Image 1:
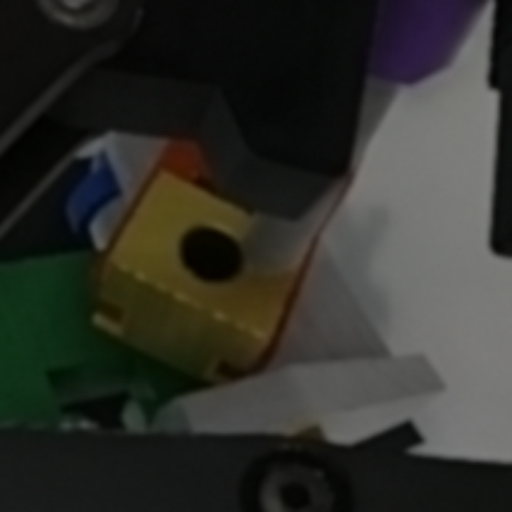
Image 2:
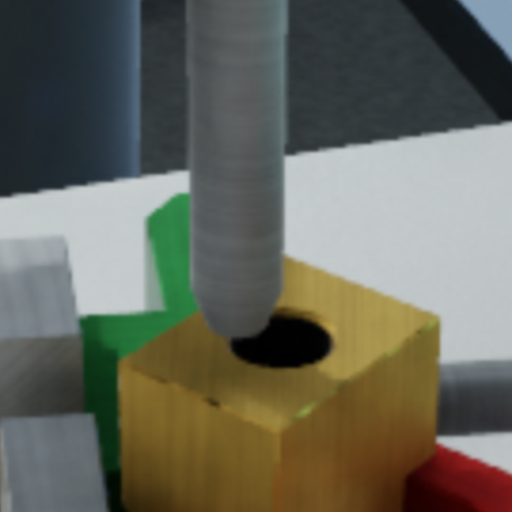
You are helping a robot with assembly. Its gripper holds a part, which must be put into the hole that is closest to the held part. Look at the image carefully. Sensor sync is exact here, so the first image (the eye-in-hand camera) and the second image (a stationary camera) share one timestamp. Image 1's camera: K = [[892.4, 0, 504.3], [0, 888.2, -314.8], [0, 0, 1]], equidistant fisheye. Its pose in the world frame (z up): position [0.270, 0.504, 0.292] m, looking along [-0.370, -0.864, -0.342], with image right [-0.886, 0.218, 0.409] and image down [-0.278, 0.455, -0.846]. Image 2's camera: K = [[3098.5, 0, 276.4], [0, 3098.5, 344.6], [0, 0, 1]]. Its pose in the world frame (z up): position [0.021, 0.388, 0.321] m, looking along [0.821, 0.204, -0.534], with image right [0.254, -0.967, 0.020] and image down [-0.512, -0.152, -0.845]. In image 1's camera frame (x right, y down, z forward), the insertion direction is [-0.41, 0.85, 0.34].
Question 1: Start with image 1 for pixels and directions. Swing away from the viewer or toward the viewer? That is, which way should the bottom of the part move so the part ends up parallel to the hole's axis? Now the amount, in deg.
toward, 1°
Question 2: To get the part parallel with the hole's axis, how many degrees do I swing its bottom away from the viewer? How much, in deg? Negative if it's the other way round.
-1
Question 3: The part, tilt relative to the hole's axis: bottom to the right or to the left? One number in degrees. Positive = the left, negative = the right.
0
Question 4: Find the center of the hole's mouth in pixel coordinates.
(212, 253)
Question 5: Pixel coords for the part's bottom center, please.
(265, 258)
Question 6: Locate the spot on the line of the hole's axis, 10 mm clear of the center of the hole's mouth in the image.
(226, 221)
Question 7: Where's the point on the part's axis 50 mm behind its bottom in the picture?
(378, 44)
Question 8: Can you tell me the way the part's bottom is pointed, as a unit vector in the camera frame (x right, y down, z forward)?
[-0.40, 0.84, 0.36]
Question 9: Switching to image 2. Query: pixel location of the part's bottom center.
(236, 325)
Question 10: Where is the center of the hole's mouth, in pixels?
(280, 338)
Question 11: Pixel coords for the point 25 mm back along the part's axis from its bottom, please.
(236, 63)
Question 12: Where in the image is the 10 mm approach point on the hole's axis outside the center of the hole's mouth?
(283, 241)
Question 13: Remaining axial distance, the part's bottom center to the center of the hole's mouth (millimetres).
4.8 mm
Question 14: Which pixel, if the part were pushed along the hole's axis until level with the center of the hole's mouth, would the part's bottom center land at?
(236, 371)
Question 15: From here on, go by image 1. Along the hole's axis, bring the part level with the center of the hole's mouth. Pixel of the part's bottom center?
(257, 272)
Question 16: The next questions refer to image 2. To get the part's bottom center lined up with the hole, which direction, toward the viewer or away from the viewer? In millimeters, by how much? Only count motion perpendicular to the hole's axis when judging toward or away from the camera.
away, 5.6 mm
